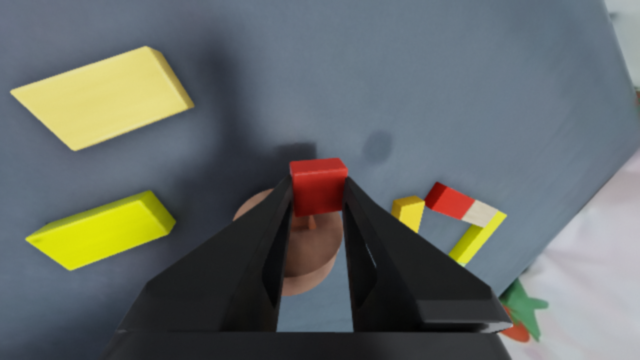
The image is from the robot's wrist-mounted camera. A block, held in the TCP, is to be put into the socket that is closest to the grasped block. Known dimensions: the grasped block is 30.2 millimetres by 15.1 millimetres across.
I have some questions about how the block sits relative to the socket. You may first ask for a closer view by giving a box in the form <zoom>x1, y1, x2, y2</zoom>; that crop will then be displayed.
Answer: <zoom>180, 80, 370, 270</zoom>
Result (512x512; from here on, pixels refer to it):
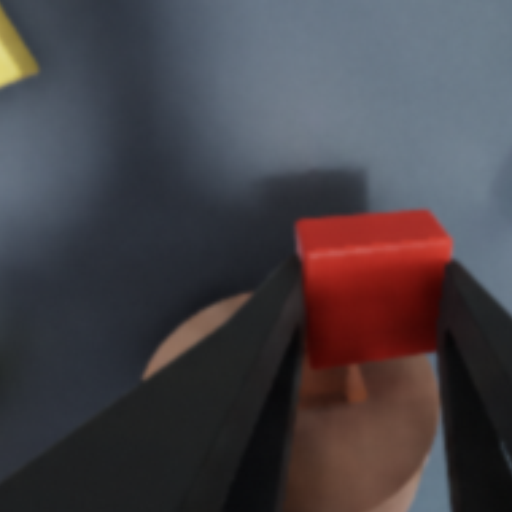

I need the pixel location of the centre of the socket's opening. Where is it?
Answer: [296, 380]

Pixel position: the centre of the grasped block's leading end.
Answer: [369, 342]

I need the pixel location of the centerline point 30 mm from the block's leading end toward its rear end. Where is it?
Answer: [372, 228]

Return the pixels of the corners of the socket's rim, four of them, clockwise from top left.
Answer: [225, 362], [351, 347], [368, 399], [229, 421]

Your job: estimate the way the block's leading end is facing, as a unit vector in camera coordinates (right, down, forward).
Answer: [-0.03, 0.85, 0.53]

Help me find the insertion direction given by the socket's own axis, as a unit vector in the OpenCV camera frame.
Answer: [-0.13, 0.78, 0.61]

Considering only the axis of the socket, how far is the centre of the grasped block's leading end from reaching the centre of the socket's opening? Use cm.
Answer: 1.41 cm

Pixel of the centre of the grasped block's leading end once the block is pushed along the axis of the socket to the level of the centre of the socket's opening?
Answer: [362, 380]

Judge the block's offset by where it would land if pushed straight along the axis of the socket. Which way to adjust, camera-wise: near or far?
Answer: Near.

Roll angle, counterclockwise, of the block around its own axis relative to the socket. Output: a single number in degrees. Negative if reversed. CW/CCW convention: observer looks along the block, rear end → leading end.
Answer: -2

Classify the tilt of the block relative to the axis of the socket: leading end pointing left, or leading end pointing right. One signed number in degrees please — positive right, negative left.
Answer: 6

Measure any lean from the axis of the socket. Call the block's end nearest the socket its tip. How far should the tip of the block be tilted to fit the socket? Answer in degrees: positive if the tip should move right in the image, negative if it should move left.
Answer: -6°

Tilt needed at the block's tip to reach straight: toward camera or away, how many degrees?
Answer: Away, 6°

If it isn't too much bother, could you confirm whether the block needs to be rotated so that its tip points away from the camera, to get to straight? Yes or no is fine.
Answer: Yes

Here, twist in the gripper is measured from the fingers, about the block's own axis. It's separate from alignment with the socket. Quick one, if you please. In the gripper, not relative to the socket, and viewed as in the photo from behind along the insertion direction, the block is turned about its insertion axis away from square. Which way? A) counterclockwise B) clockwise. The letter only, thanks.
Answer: A

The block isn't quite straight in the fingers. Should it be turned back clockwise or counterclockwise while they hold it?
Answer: It should be turned back clockwise, 14 degrees.
